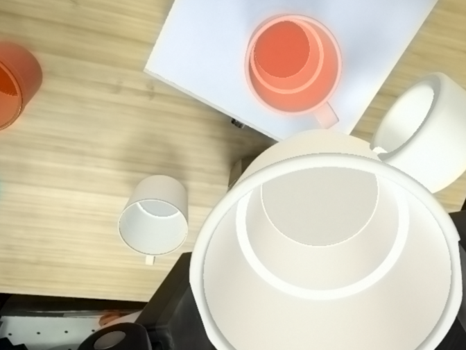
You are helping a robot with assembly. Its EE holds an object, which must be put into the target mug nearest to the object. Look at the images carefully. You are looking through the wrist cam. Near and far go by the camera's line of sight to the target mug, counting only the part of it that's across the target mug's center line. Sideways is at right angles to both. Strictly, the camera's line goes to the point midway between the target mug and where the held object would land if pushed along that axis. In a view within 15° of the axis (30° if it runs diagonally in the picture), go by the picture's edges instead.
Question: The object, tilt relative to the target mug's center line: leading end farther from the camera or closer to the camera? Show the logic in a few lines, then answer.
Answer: If it were straight, the object would be seen about 30° from end-on
It's seen about 19° from end-on
Its rear end leans 30 - 19 = 11° closer to the camera, so its leading end points farther from the camera
Answer: Farther
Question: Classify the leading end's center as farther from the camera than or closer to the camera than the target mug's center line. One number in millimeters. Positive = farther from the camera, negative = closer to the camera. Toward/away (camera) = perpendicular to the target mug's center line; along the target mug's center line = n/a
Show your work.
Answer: Leading end at [319, 191], target mug at [294, 68]
Gap along the axis ≈ 141.3 mm
Pushed straight in, it lands at [278, 90]
Its miss has a component of 12.1 px farther from the camera
Scale that way ≈ 1.57 px/mm
Offset = 12.1 / 1.57 = 7.7 mm
Answer: 7.7
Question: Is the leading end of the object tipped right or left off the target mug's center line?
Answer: Right
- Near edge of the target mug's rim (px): [272, 24]
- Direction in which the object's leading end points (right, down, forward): [-0.02, -0.36, 0.93]
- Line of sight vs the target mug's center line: 14°
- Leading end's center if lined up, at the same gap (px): [350, 154]
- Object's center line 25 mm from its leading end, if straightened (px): [334, 227]
